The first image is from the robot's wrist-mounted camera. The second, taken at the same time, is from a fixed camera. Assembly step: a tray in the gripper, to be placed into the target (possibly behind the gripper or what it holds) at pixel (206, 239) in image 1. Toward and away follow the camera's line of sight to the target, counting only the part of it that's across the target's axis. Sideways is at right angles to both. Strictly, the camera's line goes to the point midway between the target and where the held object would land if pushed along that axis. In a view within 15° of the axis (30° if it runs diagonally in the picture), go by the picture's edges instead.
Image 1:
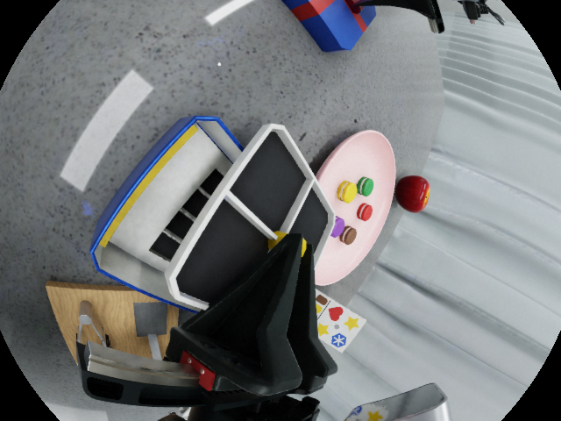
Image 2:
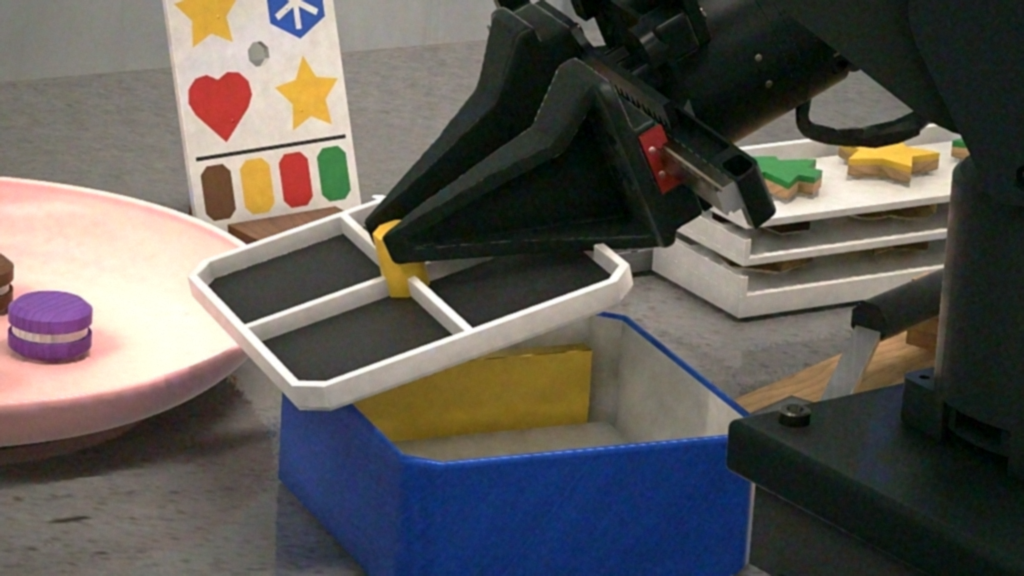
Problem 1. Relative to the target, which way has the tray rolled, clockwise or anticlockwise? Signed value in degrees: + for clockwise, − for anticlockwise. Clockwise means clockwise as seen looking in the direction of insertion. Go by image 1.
0
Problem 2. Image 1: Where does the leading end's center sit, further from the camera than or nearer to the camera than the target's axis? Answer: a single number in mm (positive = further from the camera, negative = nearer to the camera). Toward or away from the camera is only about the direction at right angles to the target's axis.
+22.7
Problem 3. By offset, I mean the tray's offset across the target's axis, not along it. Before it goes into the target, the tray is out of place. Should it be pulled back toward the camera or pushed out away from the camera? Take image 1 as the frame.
Pulled back
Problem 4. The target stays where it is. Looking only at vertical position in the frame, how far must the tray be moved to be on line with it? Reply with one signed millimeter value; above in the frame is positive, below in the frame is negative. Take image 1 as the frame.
-29.9 mm
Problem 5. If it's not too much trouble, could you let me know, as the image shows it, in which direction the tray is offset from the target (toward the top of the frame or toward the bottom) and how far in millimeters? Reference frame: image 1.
Toward the top of the frame, 29.9 mm
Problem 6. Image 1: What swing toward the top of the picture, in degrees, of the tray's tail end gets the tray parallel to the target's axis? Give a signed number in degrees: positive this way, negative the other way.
-15
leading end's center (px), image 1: (271, 240)
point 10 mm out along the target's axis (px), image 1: (211, 246)
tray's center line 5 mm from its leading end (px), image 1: (277, 242)
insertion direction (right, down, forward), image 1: [-0.61, -0.35, 0.71]
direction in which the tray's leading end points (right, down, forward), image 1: [-0.75, -0.12, 0.65]
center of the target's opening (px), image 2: (519, 381)
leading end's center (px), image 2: (409, 295)
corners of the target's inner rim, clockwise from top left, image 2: (282, 334), (613, 308), (767, 430), (414, 464)
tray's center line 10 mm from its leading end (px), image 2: (403, 267)
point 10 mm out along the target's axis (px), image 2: (521, 350)
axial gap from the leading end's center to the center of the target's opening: 21.2 mm
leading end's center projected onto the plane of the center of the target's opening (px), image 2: (405, 360)
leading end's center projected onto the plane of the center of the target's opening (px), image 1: (254, 227)
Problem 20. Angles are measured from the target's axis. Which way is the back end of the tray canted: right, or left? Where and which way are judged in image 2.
It's canted left.
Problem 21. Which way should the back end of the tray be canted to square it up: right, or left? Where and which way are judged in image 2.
It should be canted right.
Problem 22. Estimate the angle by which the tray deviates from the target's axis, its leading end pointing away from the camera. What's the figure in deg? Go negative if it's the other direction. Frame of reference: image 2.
+7
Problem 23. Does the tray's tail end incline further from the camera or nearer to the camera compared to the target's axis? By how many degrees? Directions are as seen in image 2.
7 degrees nearer
